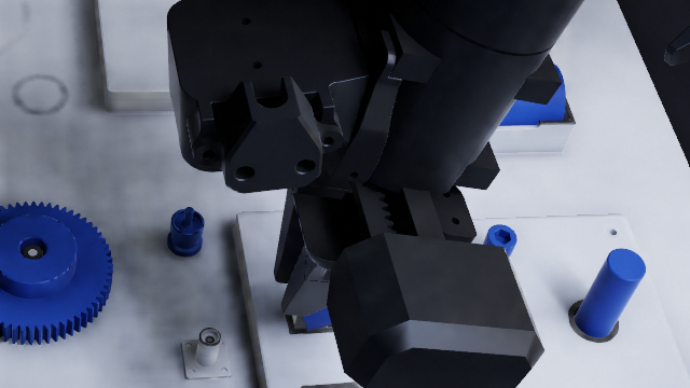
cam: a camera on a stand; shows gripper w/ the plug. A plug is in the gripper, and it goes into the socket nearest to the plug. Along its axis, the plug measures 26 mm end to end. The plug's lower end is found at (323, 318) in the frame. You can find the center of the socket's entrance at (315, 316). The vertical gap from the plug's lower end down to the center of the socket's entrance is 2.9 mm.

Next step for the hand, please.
Tilt the plug's upper end 10 degrees to the right, pivoting on its lower end. Shift the plug 3 mm to the left and 2 mm further from the camera. Then guide it straight in.
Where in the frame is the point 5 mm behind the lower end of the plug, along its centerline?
(323, 311)
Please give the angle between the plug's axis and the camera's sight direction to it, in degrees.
36
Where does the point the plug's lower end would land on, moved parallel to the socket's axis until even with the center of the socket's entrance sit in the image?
(322, 322)
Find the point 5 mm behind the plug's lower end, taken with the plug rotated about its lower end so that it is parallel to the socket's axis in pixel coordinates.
(326, 311)
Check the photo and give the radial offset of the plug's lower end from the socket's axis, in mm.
4
